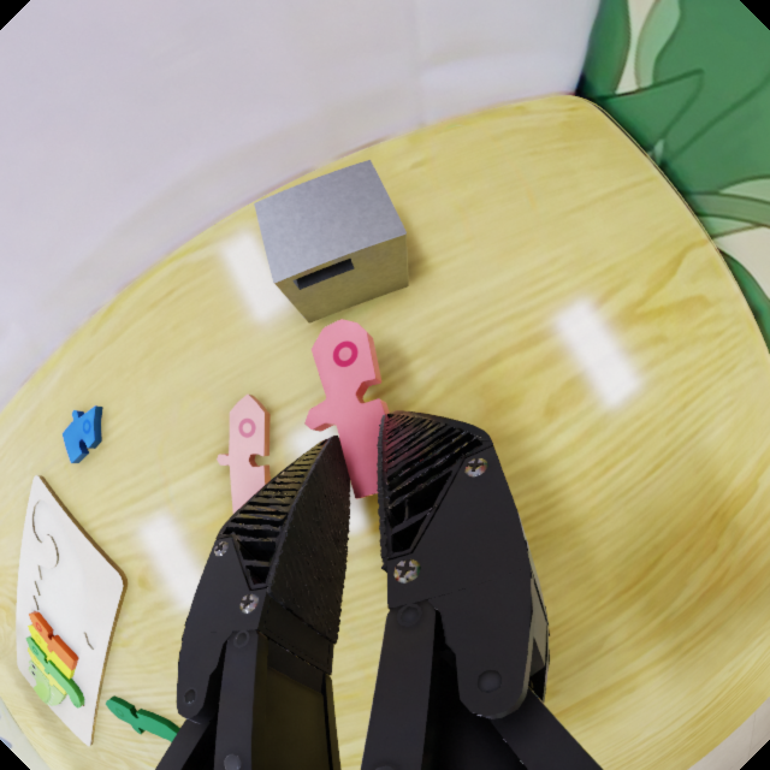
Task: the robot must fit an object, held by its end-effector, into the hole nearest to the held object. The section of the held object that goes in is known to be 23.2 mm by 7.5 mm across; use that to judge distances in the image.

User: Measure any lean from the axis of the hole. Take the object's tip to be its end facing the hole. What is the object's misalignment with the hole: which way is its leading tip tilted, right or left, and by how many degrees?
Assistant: Right, 2.9 degrees
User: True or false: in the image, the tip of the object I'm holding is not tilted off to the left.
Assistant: True
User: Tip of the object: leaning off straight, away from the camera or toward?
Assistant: Away
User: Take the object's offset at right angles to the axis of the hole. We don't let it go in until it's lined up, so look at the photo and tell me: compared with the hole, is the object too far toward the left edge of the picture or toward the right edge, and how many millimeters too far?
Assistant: Toward the left edge, 2 mm
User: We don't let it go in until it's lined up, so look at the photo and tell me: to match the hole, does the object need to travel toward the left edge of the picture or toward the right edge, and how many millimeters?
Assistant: Toward the right edge, 2 mm
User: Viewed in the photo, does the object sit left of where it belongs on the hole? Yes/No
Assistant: Yes
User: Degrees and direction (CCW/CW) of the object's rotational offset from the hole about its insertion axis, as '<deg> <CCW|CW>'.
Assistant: 10.7 CCW
